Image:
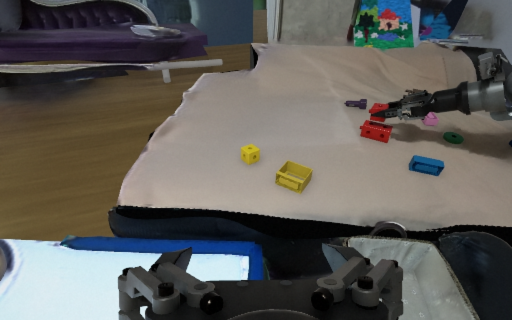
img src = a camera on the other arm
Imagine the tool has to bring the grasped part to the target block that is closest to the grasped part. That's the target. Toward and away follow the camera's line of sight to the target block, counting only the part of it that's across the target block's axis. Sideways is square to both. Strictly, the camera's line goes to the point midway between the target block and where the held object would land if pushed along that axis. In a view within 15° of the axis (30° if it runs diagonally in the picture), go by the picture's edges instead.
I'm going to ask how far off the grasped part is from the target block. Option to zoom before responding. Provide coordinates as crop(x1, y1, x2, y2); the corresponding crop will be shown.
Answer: crop(330, 60, 430, 160)
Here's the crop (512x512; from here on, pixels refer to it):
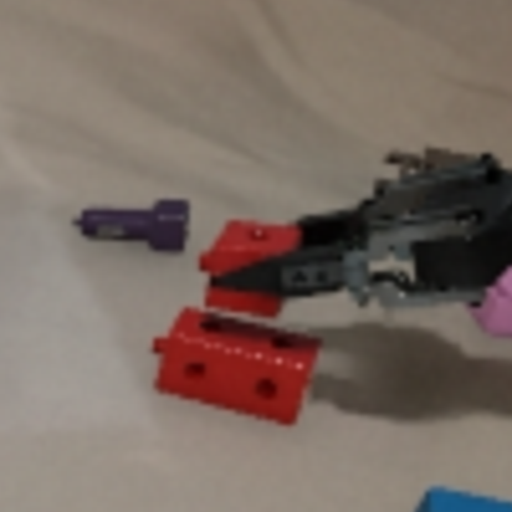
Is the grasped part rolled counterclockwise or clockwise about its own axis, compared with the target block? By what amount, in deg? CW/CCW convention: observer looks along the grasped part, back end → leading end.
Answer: Can't tell exactly from this view: probably between 23° clockwise and 9° counterclockwise. I'd look again from closer, or from another side.
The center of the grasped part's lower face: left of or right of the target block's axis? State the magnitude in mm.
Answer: Unclear from this view: probably between 11 mm left and 0 mm. A closer look or another angle would help.
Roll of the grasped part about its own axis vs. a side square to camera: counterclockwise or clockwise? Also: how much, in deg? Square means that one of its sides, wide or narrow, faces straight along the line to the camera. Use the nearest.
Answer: Unclear from this view: somewhere between 24° clockwise and 8° counterclockwise. I'd look again from closer, or from another side.
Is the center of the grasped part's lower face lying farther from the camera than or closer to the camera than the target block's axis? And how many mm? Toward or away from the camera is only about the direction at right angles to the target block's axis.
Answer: Can't tell exactly from this view: probably between 4 mm closer and 20 mm farther. I'd look again from closer, or from another side.
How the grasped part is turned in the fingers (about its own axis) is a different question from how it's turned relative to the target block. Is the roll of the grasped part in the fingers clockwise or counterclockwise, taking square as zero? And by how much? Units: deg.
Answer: Unclear from this view: probably between 3° clockwise and 29° counterclockwise. I'd look again from closer, or from another side.
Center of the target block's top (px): (245, 334)
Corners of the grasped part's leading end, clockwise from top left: (220, 282), (292, 292), (277, 320), (203, 309)
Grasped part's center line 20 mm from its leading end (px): (253, 263)
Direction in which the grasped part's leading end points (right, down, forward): [0.08, 0.84, 0.53]
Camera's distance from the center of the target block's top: 83.3 cm
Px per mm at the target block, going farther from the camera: 0.9
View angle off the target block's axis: 64°
